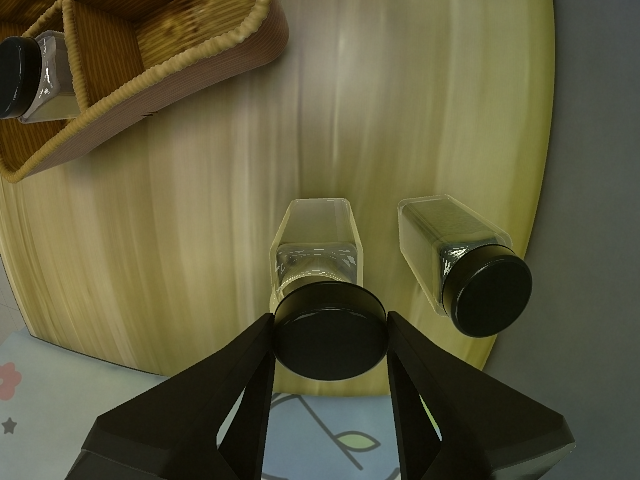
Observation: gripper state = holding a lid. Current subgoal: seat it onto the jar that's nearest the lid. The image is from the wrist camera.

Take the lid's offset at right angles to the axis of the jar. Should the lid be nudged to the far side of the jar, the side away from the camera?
No
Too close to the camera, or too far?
Too far.
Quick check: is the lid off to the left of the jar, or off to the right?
It's off to the right.
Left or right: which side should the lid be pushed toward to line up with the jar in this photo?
left
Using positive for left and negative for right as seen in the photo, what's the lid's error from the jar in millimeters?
-5.7 mm
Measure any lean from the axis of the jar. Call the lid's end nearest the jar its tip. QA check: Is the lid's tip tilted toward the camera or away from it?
The tip is tilted 8° toward the camera.
